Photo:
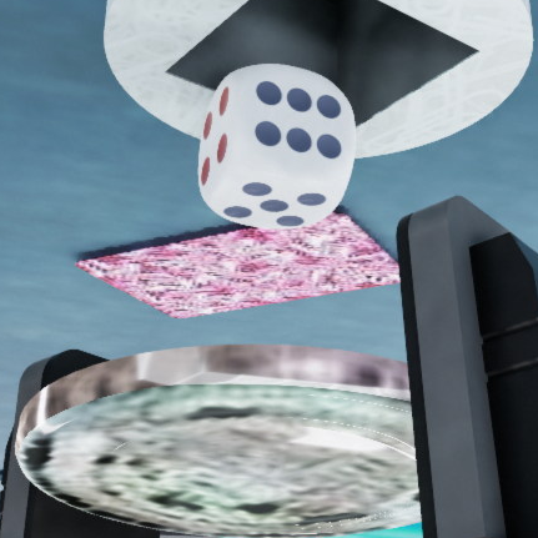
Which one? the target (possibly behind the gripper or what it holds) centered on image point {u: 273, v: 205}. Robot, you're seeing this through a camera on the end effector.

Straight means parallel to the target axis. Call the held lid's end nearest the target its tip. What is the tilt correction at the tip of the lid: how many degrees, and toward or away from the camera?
8° toward the camera
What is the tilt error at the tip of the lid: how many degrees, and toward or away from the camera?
8° away from the camera
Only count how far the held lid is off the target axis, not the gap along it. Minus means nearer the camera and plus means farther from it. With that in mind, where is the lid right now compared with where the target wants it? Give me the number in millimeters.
+4.0 mm
